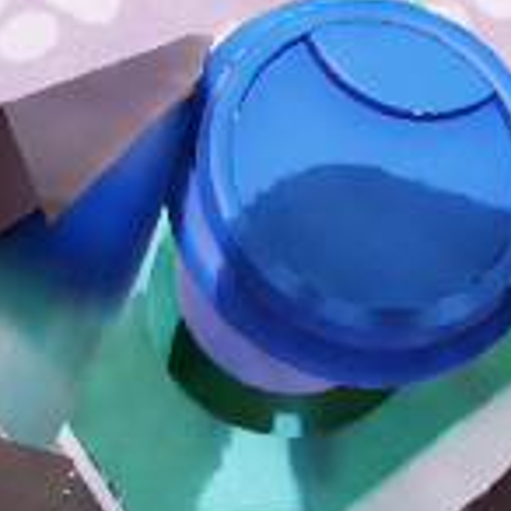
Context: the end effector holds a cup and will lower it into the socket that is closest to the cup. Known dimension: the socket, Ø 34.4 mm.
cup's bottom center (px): [286, 279]
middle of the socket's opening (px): [287, 293]
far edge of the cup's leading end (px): [282, 169]
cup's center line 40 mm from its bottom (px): [368, 173]
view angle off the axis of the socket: 22°
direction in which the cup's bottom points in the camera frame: [-0.15, 0.44, 0.88]
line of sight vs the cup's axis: 18°
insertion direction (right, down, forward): [0.07, 0.57, 0.82]
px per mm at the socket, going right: 8.3
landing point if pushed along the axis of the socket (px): [287, 293]
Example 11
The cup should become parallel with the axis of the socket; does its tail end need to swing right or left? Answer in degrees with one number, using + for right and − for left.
-12
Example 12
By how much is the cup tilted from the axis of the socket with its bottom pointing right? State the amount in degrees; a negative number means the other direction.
-12
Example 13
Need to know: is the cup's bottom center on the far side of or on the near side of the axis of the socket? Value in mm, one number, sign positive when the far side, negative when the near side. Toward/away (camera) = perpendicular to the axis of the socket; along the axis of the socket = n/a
0
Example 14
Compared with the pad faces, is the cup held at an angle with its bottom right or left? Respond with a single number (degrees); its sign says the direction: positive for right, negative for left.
-2
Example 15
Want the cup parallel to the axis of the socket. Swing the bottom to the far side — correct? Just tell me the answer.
no
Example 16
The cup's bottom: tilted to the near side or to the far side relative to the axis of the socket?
far side
